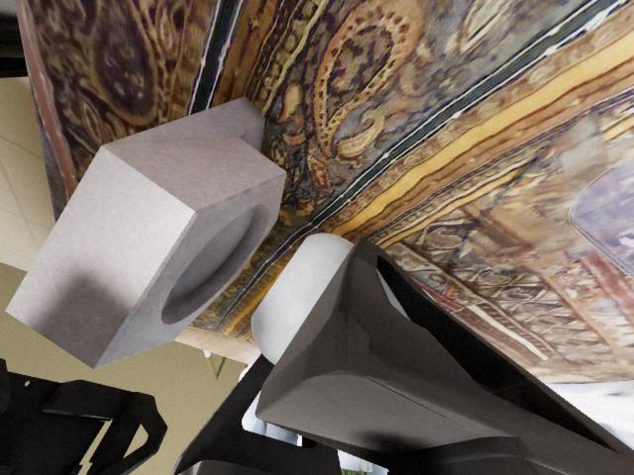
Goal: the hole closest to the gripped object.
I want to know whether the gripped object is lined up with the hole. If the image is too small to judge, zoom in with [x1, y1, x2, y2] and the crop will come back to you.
[120, 190, 380, 450]
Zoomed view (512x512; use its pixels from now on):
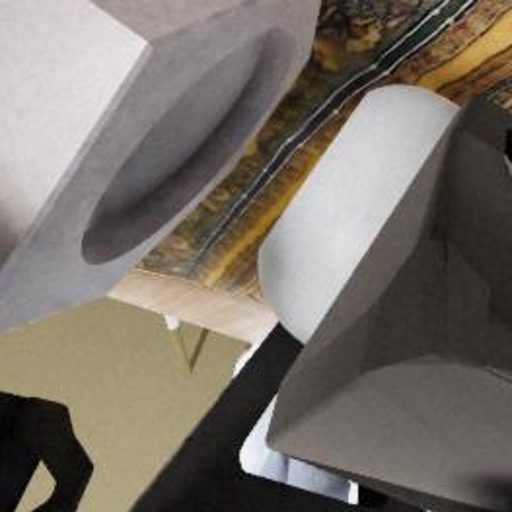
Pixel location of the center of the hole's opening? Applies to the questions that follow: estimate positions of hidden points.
[212, 138]
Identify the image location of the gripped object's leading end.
[316, 165]
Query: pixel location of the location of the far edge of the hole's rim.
[237, 149]
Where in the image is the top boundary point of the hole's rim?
[295, 39]
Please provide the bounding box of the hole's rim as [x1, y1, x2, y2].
[81, 27, 295, 264]
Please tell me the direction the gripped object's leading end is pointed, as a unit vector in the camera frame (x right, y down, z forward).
[-0.82, -0.57, -0.04]
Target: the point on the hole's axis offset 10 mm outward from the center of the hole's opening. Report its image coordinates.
[246, 162]
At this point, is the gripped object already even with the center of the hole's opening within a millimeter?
no
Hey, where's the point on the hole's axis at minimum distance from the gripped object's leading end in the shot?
[295, 195]
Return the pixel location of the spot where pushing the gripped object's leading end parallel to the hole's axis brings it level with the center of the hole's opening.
[240, 111]
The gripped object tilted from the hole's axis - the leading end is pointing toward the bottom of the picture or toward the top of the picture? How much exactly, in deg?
1° down
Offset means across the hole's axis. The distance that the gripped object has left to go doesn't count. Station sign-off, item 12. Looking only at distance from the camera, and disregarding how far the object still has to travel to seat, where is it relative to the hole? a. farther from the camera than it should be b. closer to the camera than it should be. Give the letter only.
a
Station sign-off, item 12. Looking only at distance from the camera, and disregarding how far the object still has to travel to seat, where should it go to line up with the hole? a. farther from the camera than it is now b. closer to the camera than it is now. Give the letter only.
b
